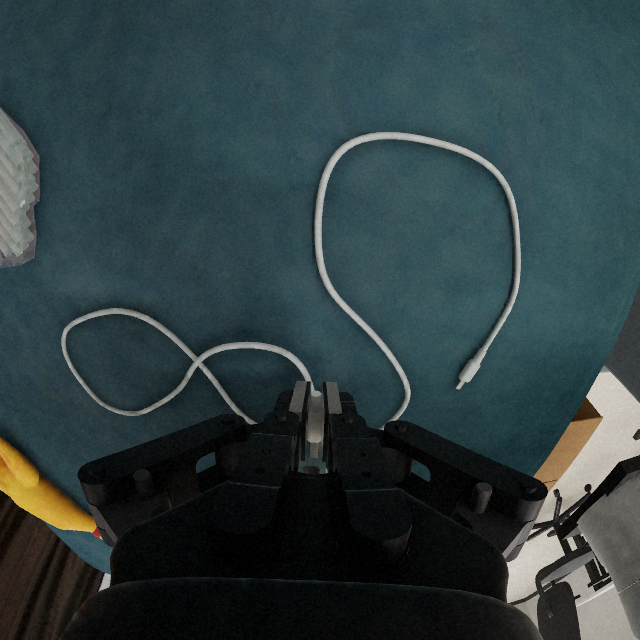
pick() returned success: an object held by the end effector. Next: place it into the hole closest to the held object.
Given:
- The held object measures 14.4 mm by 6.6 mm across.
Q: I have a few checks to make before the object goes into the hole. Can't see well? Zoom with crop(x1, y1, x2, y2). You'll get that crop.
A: crop(220, 350, 400, 530)
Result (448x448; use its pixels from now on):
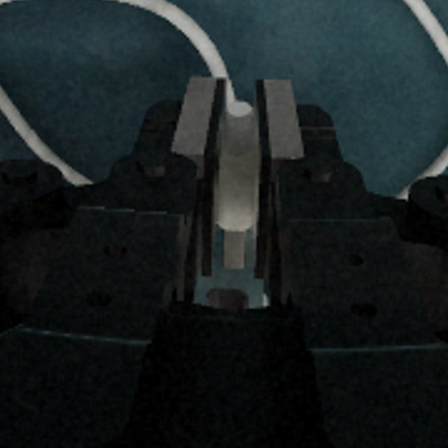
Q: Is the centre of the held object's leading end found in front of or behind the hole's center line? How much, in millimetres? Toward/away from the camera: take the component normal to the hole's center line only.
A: Behind, 10 mm
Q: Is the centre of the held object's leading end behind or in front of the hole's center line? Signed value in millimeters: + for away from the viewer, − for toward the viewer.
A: 10
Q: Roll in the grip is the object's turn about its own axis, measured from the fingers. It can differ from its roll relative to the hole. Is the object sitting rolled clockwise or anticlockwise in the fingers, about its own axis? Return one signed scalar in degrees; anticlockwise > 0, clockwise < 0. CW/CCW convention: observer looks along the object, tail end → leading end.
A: 0
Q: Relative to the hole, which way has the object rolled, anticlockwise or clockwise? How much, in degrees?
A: Clockwise, 1°
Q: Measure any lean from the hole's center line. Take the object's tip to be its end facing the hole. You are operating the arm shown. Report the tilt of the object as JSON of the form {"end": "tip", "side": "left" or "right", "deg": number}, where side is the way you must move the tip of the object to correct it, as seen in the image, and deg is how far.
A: {"end": "tip", "side": "left", "deg": 4}
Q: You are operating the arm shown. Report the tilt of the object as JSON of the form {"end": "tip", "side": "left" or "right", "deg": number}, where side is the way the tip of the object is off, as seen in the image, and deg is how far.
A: {"end": "tip", "side": "right", "deg": 4}
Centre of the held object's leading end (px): [234, 244]
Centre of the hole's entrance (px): [227, 321]
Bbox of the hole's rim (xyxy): [206, 290, 247, 354]
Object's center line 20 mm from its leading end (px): [236, 176]
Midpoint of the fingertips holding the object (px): [238, 140]
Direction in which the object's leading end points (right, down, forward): [-0.03, 0.88, 0.48]
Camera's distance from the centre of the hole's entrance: 17.3 cm
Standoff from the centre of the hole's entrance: 14 mm
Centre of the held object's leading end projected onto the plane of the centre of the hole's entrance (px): [228, 285]
